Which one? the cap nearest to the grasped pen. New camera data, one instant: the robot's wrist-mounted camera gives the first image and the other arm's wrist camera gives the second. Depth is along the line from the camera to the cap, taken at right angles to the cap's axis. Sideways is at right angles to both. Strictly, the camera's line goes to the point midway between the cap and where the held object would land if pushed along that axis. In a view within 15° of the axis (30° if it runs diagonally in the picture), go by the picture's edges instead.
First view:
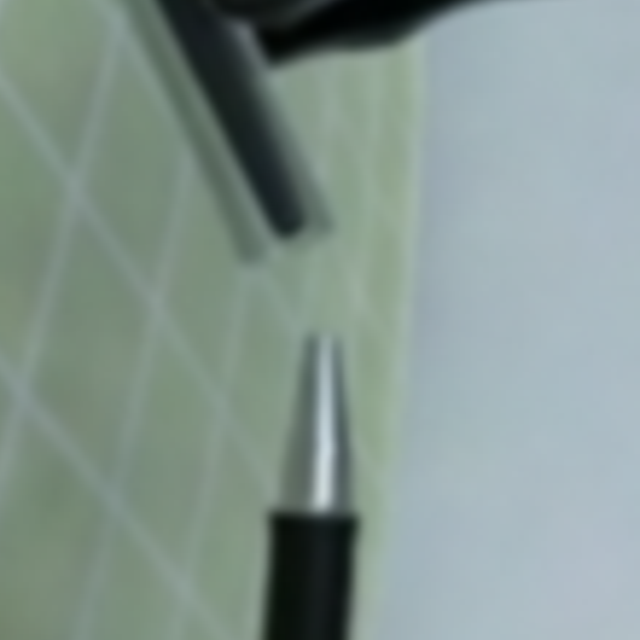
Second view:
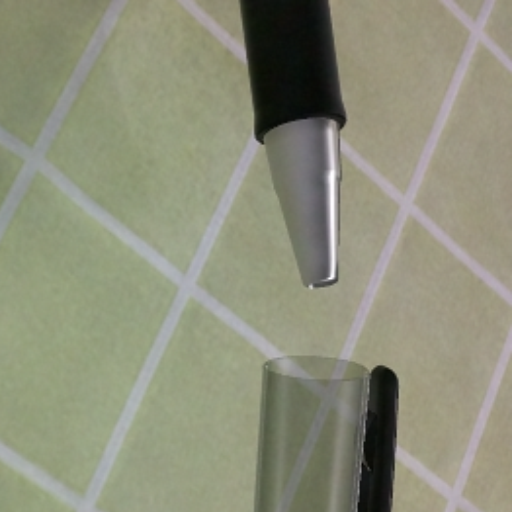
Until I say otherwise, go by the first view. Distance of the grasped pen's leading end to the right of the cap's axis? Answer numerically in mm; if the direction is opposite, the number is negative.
-0.4
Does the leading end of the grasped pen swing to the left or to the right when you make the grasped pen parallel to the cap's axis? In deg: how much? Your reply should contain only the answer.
left, 24°
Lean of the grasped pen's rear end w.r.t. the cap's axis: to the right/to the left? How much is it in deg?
left, 24°
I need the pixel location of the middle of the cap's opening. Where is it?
(290, 248)
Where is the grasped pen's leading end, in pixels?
(321, 335)
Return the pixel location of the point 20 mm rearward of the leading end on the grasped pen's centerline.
(311, 563)
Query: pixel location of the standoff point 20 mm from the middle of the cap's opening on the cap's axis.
(375, 461)
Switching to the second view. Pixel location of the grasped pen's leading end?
(320, 284)
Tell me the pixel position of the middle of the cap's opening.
(315, 367)
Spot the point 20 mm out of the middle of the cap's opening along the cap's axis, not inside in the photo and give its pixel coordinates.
(332, 157)
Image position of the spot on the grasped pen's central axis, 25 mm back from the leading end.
(288, 38)
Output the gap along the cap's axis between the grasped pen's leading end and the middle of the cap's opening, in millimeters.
8.0 mm
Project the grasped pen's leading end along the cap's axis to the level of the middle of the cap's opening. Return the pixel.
(314, 366)
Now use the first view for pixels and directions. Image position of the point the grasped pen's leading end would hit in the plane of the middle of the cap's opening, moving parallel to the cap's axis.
(285, 250)
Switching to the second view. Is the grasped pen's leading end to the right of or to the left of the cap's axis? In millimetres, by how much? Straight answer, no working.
left, 0.1 mm
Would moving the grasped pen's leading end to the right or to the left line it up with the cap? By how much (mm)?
right, 0.1 mm
